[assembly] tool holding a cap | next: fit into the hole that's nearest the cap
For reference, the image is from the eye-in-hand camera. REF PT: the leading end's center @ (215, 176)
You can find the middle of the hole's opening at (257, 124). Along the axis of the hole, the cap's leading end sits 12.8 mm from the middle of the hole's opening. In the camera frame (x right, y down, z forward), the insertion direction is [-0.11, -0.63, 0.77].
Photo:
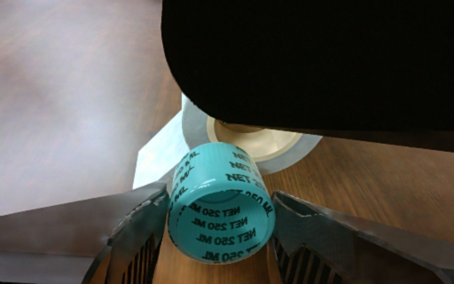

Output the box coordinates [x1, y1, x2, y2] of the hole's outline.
[213, 84, 301, 157]

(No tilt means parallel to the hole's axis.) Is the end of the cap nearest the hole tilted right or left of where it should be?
left

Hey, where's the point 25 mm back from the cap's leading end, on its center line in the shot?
(221, 220)

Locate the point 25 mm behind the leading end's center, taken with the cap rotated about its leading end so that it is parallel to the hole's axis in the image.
(222, 232)

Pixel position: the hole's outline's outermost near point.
(252, 86)

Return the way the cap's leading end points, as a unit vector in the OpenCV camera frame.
[-0.11, -0.46, 0.88]

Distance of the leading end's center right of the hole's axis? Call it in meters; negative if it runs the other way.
-0.0201

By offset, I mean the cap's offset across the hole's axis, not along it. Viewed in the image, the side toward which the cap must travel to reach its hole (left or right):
Right

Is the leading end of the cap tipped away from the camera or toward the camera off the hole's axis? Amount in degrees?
Away, 12°

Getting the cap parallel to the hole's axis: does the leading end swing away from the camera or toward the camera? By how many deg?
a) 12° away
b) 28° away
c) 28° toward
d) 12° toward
d

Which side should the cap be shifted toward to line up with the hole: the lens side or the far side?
the lens side

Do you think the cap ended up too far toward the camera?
No

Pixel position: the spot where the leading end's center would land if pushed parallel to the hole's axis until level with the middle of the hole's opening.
(213, 154)

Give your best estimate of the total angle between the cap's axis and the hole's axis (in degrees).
12°
